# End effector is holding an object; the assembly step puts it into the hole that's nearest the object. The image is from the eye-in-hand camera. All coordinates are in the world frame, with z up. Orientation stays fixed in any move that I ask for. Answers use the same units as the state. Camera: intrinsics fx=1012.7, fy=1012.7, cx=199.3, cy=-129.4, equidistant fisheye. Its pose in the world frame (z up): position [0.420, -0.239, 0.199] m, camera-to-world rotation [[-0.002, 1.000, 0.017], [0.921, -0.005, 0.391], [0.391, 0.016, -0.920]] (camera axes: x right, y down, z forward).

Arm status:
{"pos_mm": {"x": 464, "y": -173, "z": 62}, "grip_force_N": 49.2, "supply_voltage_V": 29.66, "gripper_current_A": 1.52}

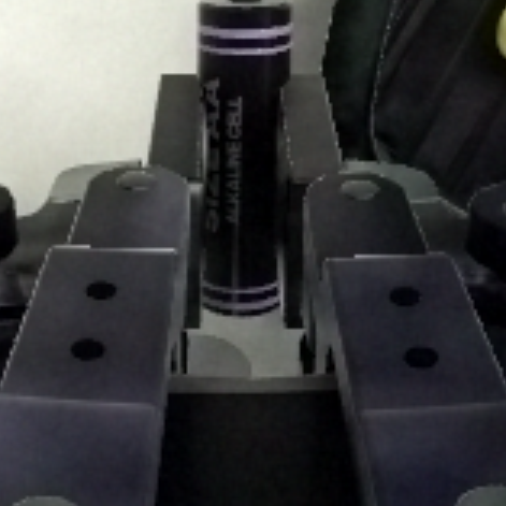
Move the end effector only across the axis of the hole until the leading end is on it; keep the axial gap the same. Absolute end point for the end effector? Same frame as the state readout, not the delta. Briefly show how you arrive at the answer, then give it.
Now at {"x": 464, "y": -173, "z": 62}
Move by {"x": 0, "y": -5, "z": 3}
x: 464 + 0 = 464
y: -173 - 5 = -178
z: 62 + 3 = 65
Final answer: {"x": 464, "y": -178, "z": 65}
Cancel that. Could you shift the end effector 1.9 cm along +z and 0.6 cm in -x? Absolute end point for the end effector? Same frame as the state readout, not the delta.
{"x": 458, "y": -173, "z": 81}
